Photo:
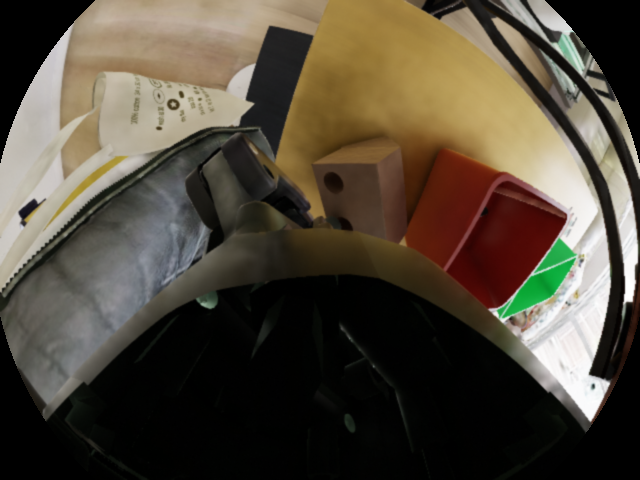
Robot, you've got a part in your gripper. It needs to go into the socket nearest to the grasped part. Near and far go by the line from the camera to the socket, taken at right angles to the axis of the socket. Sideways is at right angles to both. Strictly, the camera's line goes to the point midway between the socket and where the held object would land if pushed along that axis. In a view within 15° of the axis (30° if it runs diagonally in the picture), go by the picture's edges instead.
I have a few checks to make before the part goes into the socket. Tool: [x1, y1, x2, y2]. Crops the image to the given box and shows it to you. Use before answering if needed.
[300, 170, 400, 270]
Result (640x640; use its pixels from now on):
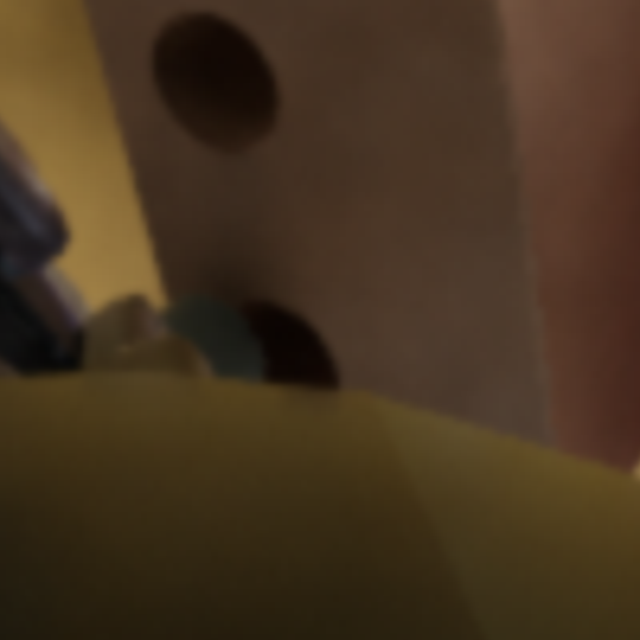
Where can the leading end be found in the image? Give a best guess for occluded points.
(215, 344)
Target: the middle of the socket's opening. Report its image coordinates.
(279, 361)
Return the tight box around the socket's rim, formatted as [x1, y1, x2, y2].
[221, 301, 339, 419]
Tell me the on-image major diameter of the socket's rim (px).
141 px
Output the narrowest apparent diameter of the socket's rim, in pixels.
90 px
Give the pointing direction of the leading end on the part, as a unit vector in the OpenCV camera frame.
[0.56, -0.54, 0.63]
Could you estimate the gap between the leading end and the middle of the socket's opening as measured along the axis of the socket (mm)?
2 mm
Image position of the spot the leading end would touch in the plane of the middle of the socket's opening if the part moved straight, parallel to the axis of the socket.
(224, 337)
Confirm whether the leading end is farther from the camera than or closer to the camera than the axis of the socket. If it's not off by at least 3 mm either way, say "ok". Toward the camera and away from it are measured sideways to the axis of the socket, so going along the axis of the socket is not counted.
Farther
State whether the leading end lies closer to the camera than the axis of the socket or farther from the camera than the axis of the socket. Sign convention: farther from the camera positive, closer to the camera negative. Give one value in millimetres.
5
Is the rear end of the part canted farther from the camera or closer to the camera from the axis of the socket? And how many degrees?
Closer, 5°
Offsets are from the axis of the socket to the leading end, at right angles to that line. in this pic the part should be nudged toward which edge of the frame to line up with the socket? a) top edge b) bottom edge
b
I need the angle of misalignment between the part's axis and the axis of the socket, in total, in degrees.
5°
